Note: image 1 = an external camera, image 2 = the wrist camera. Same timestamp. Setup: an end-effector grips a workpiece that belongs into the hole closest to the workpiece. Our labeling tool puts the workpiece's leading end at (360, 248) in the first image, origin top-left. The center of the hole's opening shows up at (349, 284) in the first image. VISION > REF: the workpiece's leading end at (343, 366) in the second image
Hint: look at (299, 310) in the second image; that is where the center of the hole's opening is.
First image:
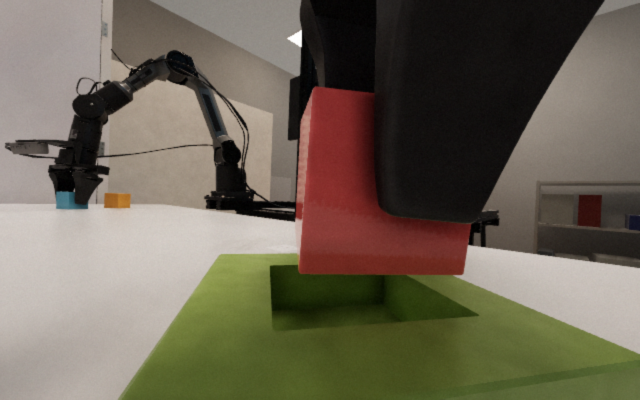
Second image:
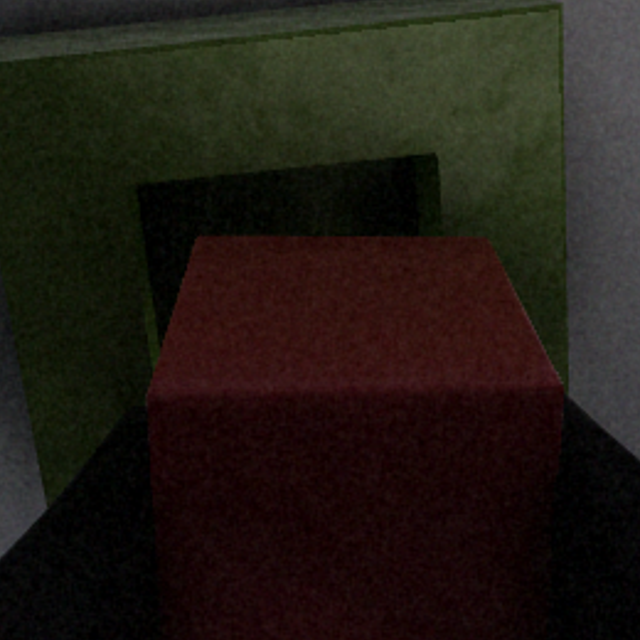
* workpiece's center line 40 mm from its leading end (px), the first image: (372, 114)
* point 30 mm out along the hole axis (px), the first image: (353, 180)
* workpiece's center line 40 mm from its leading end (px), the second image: (357, 562)
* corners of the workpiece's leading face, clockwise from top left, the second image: (194, 234), (489, 230), (477, 486), (205, 492)
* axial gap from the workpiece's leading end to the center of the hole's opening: 9.6 mm
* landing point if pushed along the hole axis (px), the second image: (333, 336)
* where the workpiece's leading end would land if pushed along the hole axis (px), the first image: (359, 279)

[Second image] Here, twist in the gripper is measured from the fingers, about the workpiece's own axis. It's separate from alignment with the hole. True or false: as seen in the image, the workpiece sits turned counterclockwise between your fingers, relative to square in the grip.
False

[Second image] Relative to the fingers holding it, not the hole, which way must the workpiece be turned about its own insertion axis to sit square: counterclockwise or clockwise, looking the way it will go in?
Counterclockwise

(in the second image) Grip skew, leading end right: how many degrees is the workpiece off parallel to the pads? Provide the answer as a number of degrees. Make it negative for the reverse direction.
-0.3

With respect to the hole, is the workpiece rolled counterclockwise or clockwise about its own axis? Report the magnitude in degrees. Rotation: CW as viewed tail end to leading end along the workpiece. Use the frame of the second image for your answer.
clockwise, 4.7°

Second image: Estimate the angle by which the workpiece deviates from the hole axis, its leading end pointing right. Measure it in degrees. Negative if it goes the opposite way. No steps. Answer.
6.9

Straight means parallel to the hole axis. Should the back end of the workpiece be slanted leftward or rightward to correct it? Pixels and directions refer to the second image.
It should be slanted rightward.

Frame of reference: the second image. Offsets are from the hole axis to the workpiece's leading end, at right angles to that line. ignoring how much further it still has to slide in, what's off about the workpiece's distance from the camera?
it's too far

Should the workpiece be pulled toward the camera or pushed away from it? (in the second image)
pulled

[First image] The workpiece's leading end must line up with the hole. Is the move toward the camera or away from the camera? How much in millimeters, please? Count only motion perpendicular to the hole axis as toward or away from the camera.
toward, 6.2 mm

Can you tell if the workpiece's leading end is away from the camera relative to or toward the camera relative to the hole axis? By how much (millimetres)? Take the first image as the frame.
away, 6.2 mm

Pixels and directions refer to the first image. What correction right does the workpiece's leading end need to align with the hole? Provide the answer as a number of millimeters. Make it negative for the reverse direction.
-2.9

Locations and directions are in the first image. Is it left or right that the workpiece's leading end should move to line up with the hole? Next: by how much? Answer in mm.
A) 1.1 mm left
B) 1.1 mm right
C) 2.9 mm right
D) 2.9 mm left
D
